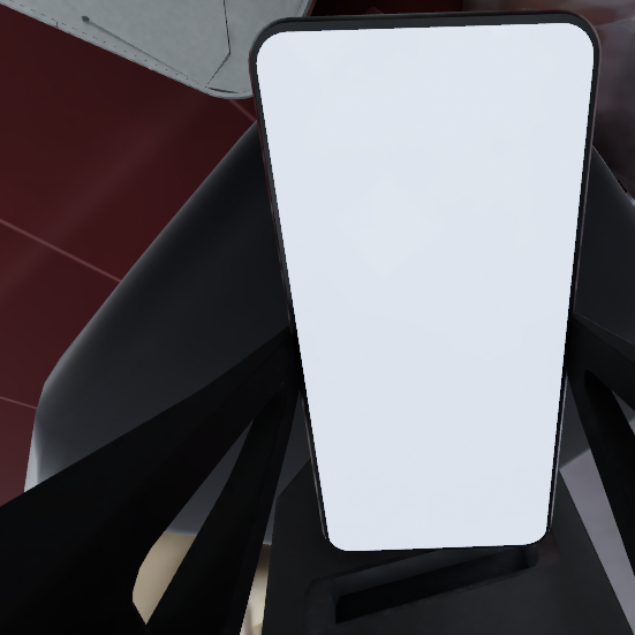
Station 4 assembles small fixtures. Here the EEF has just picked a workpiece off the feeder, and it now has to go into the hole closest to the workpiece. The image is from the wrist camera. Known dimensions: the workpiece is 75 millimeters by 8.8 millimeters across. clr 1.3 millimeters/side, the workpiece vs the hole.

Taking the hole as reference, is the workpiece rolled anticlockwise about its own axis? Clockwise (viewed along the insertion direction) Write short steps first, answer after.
Across its leading end, its midline runs from [341, 542] to [533, 534]
Matched to the hole, that would run from [339, 563] to [526, 515]
So it's rolled about 10° clockwise
Answer: no
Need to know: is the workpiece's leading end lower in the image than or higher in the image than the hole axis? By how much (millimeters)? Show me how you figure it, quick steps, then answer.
Leading end at [437, 538], hole at [436, 571]
Gap along the axis ≈ 23.0 mm
Pushed straight in, it lands at [436, 563]
Its miss has a component of 9.0 px toward the top of the picture
Scale that way ≈ 3.72 px/mm
Offset = 9.0 / 3.72 = 2.4 mm
Answer: higher, 2.4 mm
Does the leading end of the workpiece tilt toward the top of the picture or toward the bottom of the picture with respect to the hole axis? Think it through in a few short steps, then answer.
Leading end at [437, 538]
50 mm back along its center line: [434, 425]
If it were straight, that would be at [440, 465]
The difference has a component of 42.0 px toward the top of the picture
At about 3.79 px/mm, that's 42.0 / 3.79 = 11.1 mm
Its tail end leans asin(11.1 / 50) = 13° that way, so its leading end points toward the bottom of the picture
Answer: down
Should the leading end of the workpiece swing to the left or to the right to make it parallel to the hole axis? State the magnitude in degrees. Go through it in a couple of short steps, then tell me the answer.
Leading end at [437, 538]
50 mm back along its center line: [434, 425]
If it were straight, that would be at [440, 465]
The difference has a component of 4.2 px to the left
At about 3.48 px/mm, that's 4.2 / 3.48 = 1.2 mm
Its tail end leans asin(1.2 / 50) = 1° that way, so its leading end points to the right
Answer: left, 1°
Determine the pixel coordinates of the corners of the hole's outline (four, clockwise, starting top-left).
[328, 579], [528, 526], [541, 564], [328, 626]
